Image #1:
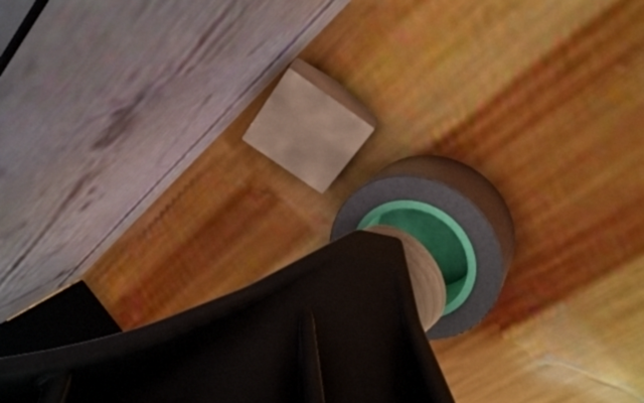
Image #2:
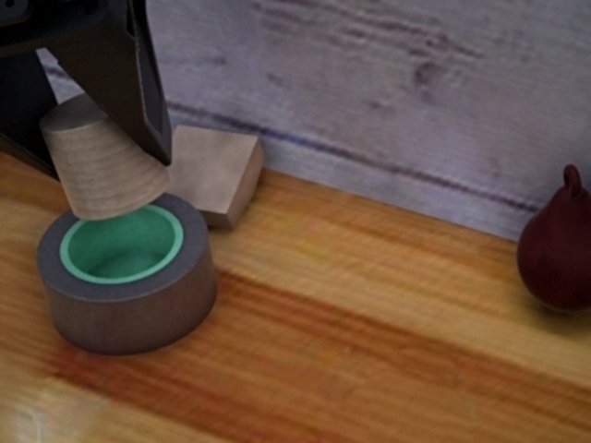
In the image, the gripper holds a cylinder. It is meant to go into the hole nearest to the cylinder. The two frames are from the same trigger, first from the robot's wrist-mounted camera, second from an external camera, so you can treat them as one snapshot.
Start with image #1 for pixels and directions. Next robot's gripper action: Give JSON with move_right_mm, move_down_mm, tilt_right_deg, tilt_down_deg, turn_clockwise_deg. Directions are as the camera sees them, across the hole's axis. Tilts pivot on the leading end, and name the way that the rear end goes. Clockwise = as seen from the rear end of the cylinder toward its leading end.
{"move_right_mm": -0.9, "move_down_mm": 3.4, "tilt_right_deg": 17, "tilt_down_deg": -7, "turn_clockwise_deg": 0}
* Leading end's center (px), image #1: (395, 277)
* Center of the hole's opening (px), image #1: (411, 261)
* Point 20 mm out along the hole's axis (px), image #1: (389, 291)
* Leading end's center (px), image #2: (122, 195)
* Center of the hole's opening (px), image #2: (121, 242)
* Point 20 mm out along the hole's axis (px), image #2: (109, 190)
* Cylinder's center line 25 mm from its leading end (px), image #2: (93, 119)
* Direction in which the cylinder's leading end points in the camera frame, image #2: [0.30, 0.87, 0.40]
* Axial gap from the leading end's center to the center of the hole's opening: 18 mm
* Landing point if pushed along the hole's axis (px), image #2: (133, 241)
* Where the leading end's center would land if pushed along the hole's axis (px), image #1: (414, 251)
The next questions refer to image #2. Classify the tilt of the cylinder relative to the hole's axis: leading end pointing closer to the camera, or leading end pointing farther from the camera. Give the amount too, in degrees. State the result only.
Closer, 17°
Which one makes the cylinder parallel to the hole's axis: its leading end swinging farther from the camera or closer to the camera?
Farther
